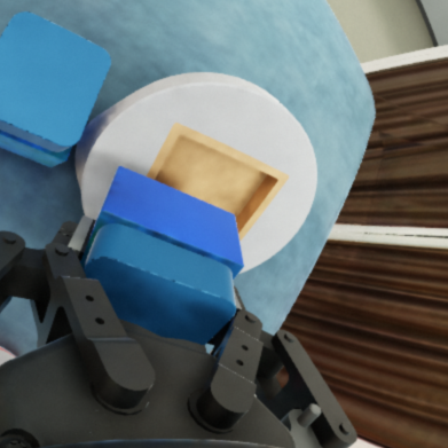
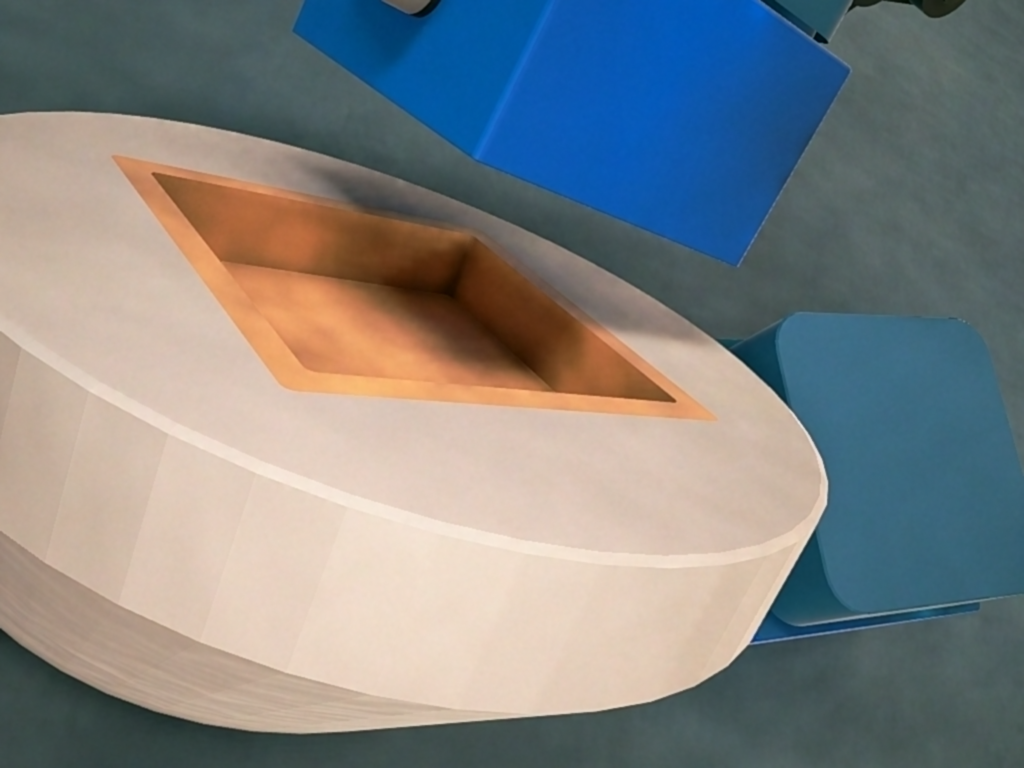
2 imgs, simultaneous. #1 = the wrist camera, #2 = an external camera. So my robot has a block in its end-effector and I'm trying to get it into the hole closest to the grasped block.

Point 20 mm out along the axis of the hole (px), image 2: x=456, y=163
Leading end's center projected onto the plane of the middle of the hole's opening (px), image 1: x=153, y=212
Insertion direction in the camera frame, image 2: [-0.36, 0.86, 0.35]
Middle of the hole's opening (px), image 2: x=411, y=285
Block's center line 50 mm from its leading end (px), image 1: x=143, y=311
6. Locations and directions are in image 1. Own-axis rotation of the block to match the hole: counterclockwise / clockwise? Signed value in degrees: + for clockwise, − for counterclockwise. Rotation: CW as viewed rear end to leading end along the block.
1
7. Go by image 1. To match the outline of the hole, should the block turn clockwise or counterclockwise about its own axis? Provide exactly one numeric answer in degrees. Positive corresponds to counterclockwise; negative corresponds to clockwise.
-1
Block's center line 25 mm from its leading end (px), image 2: x=583, y=12
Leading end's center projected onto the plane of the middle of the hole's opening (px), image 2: x=472, y=258
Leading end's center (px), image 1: x=153, y=236
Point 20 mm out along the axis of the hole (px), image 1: x=209, y=224
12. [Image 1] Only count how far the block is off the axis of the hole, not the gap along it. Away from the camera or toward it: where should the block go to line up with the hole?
Toward it
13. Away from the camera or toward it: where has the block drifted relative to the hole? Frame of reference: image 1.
Away from it
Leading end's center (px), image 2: x=514, y=149
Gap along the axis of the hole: 20.7 mm
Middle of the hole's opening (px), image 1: x=203, y=202
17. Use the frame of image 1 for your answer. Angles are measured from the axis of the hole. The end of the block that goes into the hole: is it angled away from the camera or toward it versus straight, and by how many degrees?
Away from the camera, 4°
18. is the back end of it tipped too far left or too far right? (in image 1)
left
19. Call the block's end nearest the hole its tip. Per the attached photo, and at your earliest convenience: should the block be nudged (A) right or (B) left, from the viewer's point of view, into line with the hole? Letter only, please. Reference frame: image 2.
B
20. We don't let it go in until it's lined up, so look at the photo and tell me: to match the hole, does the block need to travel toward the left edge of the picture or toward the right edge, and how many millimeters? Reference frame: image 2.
Toward the left edge, 7.9 mm
